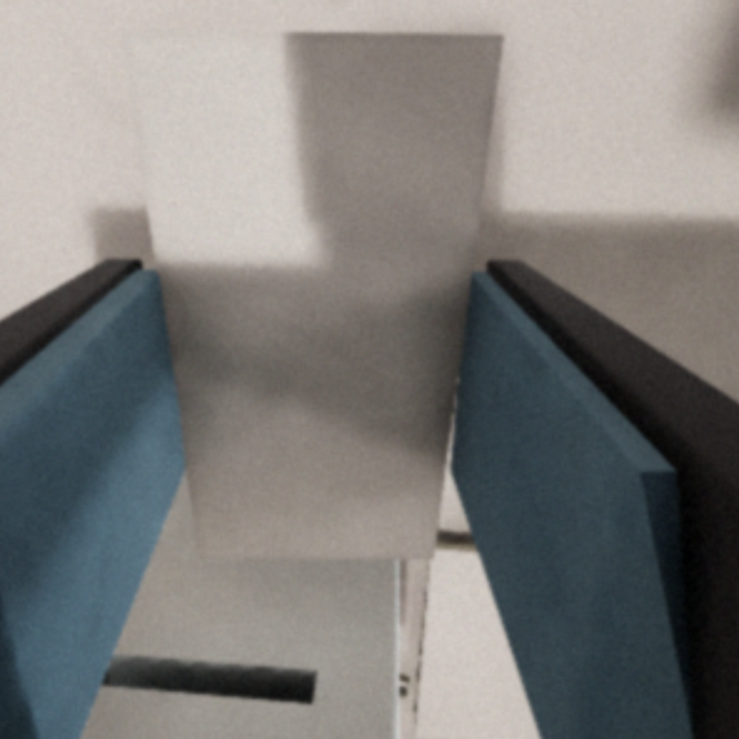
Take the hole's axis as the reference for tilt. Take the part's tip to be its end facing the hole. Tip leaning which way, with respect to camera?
Away from the camera.
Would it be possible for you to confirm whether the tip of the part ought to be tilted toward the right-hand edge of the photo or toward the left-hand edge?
It ought to be tilted toward the right-hand edge.
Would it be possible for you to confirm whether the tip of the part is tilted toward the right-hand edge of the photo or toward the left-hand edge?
It is tilted toward the left-hand edge.
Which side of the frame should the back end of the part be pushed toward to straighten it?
Left
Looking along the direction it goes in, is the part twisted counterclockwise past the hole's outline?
Yes.
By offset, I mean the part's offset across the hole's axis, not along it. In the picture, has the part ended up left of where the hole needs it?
No
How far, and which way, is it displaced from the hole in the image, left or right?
21.2 mm right
